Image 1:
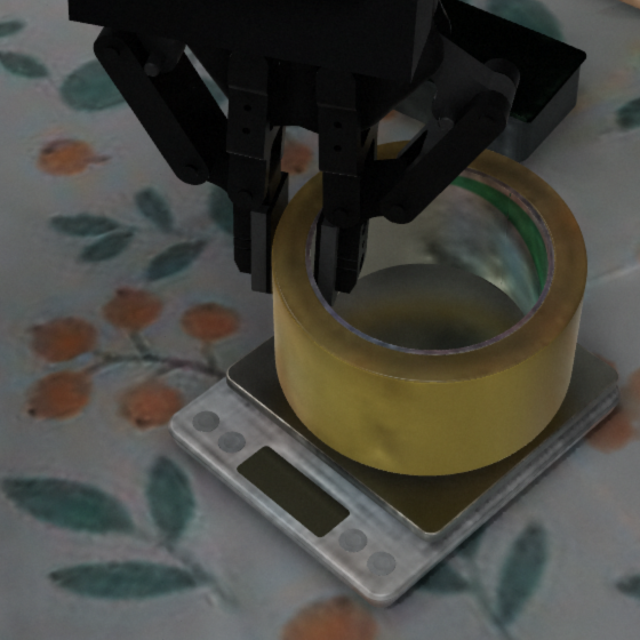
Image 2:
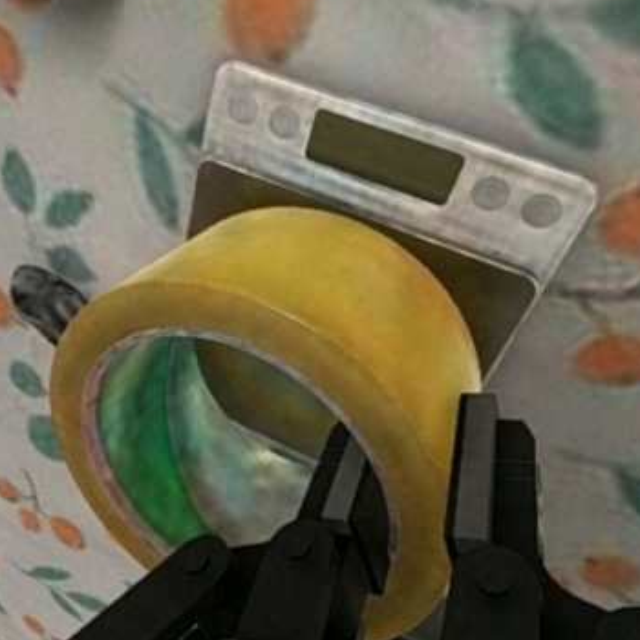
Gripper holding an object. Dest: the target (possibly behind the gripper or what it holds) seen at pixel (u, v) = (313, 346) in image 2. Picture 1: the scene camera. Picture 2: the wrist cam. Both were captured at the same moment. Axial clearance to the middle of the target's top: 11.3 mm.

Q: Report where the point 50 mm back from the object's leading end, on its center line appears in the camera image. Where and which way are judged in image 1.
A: (430, 258)

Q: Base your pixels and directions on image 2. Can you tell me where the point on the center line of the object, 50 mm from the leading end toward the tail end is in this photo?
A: (225, 478)

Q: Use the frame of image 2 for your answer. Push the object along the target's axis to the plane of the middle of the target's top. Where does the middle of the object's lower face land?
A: (313, 347)

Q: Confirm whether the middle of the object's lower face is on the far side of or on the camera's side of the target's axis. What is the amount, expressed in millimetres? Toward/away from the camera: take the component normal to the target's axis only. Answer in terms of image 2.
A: Far side, 1 mm

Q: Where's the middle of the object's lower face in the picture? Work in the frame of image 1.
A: (424, 351)

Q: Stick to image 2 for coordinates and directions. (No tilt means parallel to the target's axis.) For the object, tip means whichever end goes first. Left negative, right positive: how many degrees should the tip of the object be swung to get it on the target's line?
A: -4°

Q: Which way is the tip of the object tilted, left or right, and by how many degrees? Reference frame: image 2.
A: Right, 4 degrees

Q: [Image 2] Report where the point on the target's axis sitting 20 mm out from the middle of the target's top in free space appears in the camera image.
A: (293, 383)

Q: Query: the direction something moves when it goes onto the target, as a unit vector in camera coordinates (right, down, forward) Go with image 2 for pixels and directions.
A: [0.38, -0.47, 0.80]

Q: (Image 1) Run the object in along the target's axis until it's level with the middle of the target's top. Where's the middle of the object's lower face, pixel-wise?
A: (423, 372)

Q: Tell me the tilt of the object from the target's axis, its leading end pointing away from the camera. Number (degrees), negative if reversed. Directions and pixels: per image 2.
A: 2

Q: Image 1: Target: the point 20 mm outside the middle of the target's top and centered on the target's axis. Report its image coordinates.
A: (424, 335)

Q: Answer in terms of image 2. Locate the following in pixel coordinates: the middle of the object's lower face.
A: (302, 367)

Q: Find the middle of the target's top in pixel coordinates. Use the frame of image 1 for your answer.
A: (422, 373)

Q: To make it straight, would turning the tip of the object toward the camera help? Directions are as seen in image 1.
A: Yes
